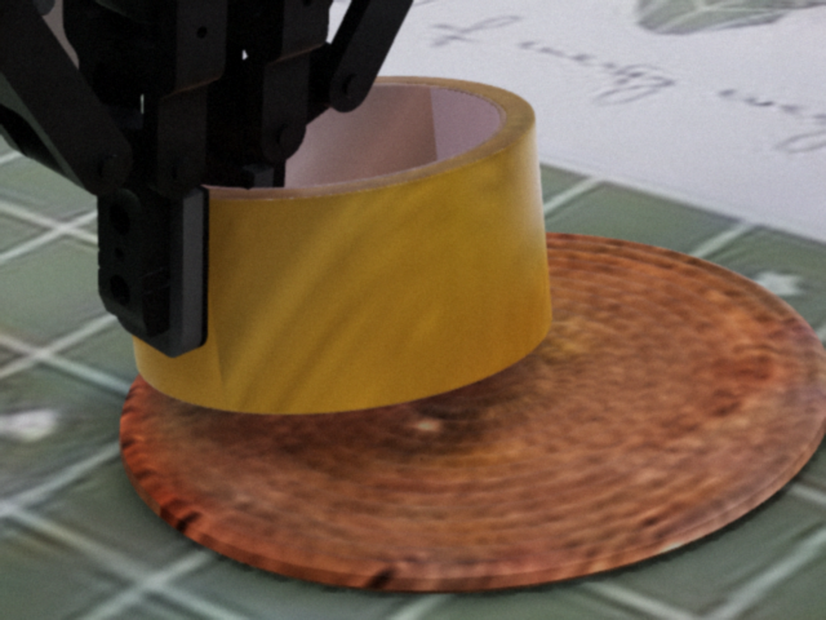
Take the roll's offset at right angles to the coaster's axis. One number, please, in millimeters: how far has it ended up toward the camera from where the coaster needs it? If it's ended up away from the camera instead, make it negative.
-4.4 mm
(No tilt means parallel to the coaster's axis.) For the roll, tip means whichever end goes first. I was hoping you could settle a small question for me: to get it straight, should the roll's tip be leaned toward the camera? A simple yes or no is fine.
No
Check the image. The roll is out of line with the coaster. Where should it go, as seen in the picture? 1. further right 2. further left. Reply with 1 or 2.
1
